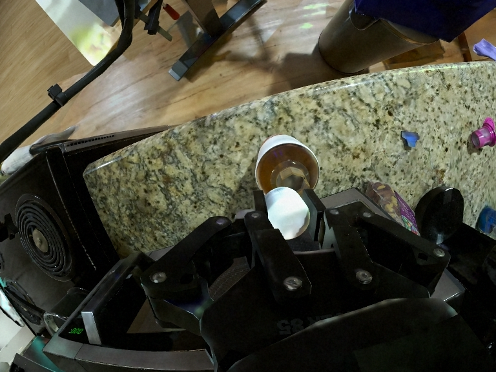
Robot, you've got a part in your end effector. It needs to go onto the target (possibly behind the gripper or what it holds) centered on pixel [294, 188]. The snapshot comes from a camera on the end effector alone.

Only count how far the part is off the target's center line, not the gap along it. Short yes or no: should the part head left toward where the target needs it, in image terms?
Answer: No
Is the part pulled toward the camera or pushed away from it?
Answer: pushed
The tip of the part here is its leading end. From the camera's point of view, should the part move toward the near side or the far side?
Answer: Toward the near side.
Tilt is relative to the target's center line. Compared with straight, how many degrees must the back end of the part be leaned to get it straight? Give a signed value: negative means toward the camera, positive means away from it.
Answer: -3°
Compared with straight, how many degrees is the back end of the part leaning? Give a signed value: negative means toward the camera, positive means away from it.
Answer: +3°
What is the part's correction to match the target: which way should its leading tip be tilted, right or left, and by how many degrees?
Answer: Right, 4 degrees
